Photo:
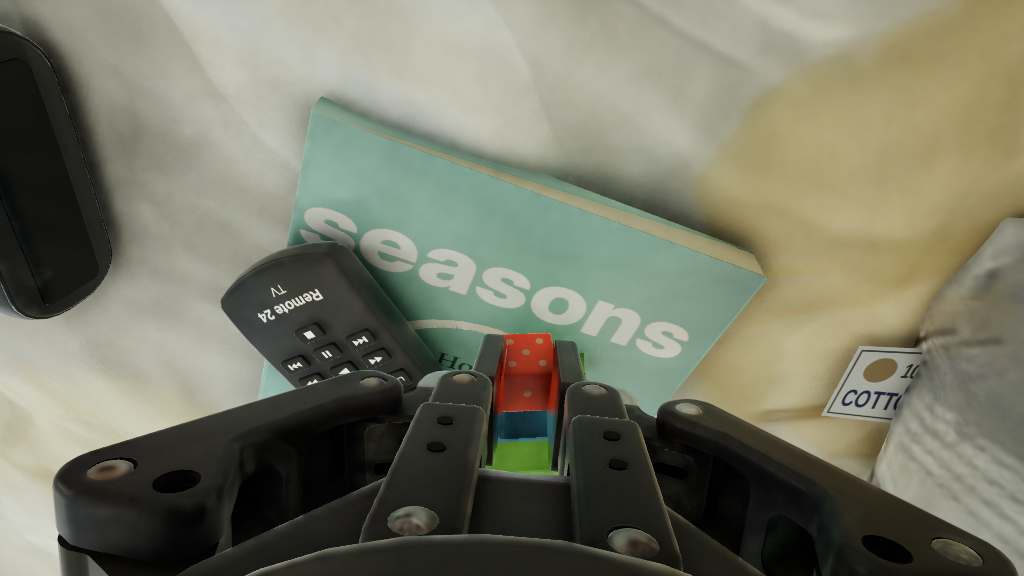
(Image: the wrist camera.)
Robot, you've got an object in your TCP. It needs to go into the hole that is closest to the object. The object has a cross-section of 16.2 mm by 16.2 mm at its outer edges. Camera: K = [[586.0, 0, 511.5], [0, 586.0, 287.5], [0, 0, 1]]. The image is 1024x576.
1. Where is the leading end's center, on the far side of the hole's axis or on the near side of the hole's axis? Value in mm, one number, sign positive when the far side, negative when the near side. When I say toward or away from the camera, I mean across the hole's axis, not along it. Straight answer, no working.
-3.4
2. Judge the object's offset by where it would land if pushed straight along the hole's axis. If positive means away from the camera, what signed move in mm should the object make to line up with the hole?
+3.4 mm
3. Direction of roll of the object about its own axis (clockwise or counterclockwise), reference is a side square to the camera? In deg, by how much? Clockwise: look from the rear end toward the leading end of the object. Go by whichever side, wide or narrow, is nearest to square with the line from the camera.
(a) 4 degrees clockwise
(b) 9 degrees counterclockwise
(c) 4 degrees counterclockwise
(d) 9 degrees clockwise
b
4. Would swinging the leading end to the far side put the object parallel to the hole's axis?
Yes
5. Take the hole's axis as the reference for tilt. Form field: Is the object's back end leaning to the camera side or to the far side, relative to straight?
The back end leans 9° to the far side.
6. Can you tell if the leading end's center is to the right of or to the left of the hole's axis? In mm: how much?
1.0 mm right
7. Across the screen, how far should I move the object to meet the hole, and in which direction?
1.0 mm to the left
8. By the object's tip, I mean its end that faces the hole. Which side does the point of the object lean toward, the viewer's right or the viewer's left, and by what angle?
The viewer's left, 16°
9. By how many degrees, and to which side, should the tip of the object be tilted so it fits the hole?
16° to the right
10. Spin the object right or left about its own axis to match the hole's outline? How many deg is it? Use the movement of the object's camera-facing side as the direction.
7 degrees left
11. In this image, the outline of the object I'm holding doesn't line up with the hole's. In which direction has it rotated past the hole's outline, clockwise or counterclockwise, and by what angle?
Counterclockwise, 7°.
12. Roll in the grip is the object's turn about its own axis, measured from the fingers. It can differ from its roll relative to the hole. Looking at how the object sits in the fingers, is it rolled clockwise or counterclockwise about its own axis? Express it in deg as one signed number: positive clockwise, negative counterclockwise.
-9
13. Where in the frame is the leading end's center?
[523, 390]
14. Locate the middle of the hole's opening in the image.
[526, 411]
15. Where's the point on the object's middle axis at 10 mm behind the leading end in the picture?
[524, 367]
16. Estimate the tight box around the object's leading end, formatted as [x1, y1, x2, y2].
[494, 369, 553, 413]
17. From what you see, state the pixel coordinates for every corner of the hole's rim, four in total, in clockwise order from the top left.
[499, 387], [554, 383], [556, 436], [498, 439]
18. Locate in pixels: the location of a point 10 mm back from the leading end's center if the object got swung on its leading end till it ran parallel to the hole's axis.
[517, 374]
